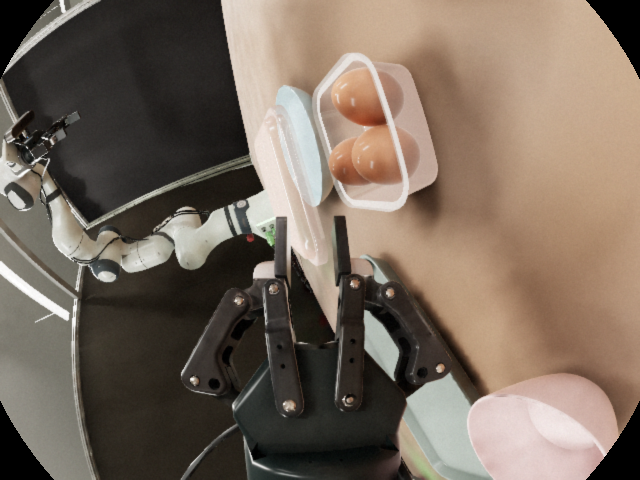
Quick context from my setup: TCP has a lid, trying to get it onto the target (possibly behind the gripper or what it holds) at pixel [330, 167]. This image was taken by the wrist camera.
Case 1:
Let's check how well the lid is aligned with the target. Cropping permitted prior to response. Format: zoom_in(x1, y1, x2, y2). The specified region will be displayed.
zoom_in(160, 60, 400, 300)
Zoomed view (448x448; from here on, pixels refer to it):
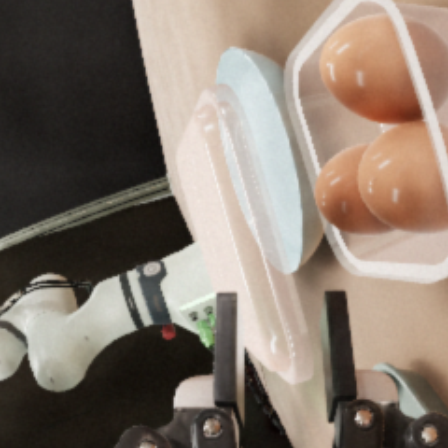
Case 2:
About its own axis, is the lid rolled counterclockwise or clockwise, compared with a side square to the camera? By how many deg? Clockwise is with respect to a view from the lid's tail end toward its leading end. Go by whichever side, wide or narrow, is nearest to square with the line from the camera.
3.6° clockwise
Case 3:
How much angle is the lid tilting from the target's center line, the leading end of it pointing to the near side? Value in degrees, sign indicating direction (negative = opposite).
-0.7
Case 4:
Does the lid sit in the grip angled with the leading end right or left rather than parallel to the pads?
Right
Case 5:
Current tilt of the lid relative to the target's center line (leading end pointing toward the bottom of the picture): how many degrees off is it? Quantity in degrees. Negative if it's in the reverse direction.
+0.5
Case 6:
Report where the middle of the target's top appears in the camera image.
(319, 201)
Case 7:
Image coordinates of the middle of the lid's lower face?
(242, 235)
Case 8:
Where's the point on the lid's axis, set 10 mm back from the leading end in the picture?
(218, 243)
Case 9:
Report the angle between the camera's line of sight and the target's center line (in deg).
68.6
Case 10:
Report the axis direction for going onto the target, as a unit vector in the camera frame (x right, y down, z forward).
[0.91, -0.34, 0.24]
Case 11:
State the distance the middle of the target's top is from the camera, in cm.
18.8 cm
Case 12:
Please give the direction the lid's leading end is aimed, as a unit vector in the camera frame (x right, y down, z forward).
[0.91, -0.34, 0.25]
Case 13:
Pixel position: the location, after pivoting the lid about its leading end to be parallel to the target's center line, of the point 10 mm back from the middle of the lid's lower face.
(218, 243)
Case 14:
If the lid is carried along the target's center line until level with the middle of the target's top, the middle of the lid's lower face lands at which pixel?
(321, 211)
